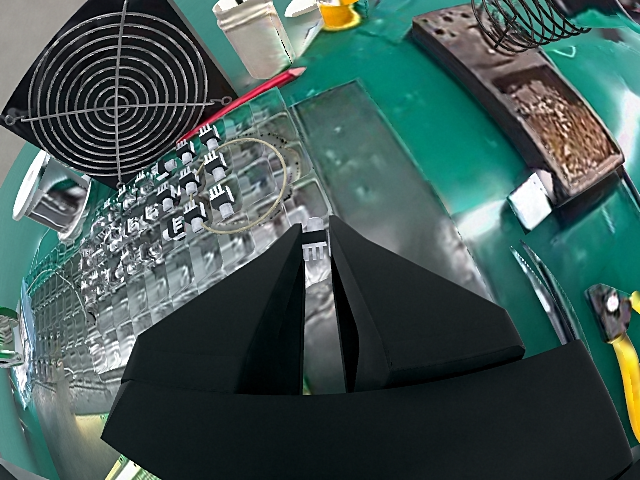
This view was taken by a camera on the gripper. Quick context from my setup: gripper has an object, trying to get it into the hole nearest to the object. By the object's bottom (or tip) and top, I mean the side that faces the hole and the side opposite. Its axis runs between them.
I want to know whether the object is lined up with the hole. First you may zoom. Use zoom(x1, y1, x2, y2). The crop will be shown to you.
zoom(270, 180, 390, 300)
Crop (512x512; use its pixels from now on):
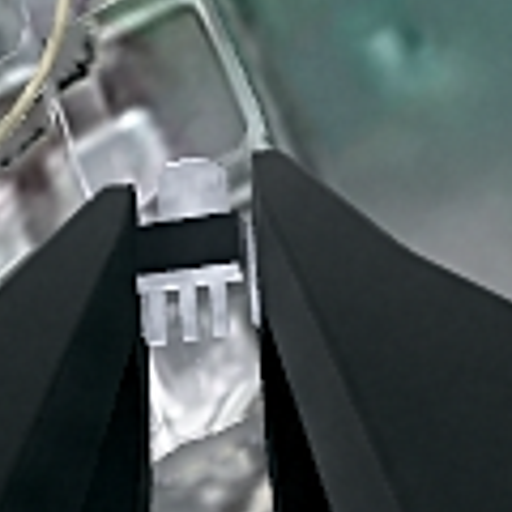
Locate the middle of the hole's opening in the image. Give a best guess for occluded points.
(227, 290)
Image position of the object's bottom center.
(210, 275)
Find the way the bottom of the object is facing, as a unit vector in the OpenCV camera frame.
[0.24, 0.29, 0.93]
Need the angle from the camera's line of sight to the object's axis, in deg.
21 degrees
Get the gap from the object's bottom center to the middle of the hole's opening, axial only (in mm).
10.5 mm
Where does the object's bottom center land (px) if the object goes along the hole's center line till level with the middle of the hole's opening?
(237, 301)
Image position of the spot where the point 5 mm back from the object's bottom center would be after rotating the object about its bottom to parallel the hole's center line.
(196, 261)
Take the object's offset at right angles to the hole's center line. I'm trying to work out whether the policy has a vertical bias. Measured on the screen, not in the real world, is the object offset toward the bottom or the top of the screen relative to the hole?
Bottom
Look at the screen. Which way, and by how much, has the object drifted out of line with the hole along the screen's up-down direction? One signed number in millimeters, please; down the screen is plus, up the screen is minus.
+1.3 mm
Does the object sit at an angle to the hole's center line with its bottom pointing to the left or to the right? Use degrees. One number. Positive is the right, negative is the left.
-1
